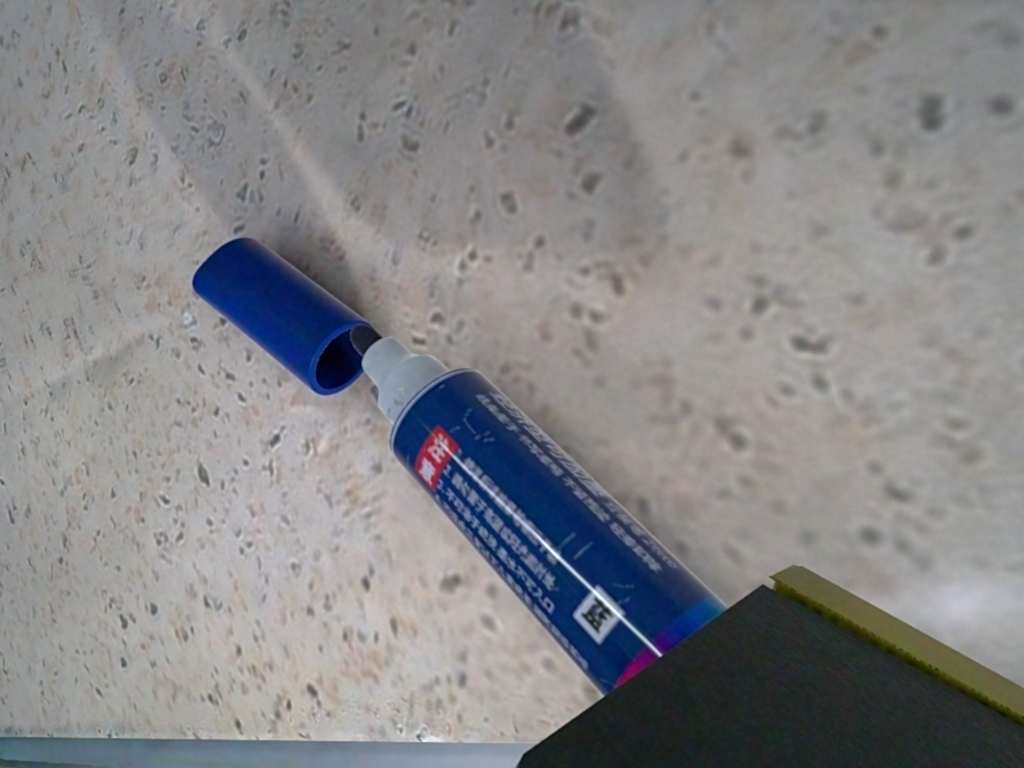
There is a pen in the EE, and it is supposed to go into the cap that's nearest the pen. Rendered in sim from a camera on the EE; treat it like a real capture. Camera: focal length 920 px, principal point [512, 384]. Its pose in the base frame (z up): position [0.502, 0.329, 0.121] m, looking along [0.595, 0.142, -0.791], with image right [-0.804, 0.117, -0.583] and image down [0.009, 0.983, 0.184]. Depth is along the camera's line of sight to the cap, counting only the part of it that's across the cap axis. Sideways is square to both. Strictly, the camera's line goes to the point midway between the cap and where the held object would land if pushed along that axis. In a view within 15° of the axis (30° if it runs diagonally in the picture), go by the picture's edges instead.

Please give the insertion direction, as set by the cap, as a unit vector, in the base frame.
[0.84, -0.54, -0.01]
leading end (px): [354, 328]
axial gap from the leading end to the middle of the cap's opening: 3.8 mm
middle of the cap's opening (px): [343, 359]

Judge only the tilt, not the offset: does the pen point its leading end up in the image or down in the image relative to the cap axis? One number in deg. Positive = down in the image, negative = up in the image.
-7
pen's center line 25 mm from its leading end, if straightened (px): [461, 409]

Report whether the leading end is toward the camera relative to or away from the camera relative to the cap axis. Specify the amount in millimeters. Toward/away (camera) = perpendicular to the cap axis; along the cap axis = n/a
toward, 8.6 mm

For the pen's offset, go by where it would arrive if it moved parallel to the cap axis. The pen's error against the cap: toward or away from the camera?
Toward

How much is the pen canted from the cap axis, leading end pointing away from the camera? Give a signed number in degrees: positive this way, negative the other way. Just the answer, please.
4

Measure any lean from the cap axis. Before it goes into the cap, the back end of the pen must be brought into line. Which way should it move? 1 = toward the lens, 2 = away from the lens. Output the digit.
2
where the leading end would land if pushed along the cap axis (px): [340, 317]
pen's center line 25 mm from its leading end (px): [443, 420]
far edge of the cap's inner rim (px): [359, 370]
